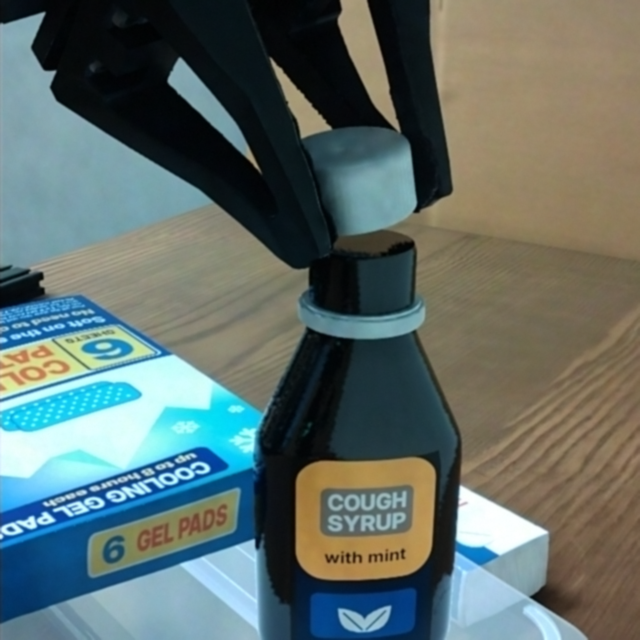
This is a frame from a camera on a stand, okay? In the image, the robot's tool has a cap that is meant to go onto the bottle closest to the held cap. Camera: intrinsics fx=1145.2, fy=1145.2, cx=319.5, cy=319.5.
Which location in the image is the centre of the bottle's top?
[363, 241]
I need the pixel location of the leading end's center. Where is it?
[351, 209]
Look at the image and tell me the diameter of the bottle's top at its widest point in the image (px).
108 px
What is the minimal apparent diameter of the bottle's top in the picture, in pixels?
30 px
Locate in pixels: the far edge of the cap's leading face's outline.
[351, 186]
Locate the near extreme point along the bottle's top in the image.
[363, 257]
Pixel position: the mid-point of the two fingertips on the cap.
[379, 233]
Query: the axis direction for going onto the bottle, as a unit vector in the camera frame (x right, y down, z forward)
[-0.01, 0.94, 0.34]
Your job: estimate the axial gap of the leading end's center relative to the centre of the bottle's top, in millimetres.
6 mm
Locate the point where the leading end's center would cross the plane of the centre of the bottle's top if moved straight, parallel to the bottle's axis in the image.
[350, 236]
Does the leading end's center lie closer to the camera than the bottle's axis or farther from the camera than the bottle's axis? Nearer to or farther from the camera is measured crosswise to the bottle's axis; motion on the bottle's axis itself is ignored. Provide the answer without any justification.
Farther
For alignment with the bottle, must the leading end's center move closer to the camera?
Yes
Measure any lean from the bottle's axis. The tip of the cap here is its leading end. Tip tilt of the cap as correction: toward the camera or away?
As correction, the tip should be tilted 7° toward the camera.
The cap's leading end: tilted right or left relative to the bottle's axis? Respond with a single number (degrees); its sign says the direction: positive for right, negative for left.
8
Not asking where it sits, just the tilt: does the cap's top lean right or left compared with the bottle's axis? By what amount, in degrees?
Left, 8°
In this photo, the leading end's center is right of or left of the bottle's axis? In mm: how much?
Left, 3 mm
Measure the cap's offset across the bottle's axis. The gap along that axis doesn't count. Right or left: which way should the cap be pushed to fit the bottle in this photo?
It should be pushed to the right.
